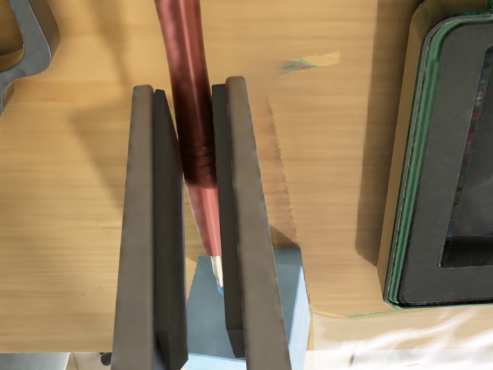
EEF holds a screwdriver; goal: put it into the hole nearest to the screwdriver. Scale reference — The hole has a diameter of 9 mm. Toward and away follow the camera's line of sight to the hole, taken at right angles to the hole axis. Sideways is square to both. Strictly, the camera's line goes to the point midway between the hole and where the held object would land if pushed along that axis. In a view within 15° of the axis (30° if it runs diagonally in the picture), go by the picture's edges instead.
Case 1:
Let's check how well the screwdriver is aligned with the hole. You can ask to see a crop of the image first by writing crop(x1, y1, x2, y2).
crop(170, 220, 290, 340)
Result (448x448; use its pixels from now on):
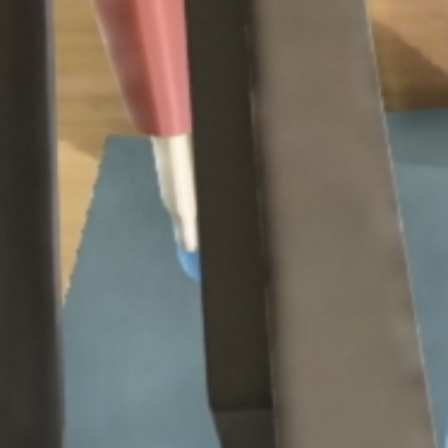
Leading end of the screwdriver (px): [192, 254]
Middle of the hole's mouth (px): [229, 240]
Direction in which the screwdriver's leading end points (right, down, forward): [0.06, 0.71, 0.70]
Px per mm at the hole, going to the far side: 10.6
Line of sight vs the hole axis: 28 degrees
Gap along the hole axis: 5.2 mm
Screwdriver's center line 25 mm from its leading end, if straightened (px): [127, 106]
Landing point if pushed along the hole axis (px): [203, 281]

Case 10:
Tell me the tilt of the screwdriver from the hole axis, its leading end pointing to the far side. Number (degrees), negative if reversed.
-7

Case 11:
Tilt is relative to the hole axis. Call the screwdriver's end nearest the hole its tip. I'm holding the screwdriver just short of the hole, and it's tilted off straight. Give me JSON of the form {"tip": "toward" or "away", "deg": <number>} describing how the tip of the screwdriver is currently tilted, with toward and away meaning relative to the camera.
{"tip": "toward", "deg": 7}

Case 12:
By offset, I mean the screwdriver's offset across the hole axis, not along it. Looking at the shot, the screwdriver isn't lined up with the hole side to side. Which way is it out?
Left

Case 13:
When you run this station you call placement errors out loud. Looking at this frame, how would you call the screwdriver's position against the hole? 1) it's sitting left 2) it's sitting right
1

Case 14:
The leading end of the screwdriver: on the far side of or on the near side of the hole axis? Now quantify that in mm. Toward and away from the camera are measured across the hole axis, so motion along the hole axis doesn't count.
Near side, 2.6 mm

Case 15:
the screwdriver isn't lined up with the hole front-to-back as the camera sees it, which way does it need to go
back, away from the camera
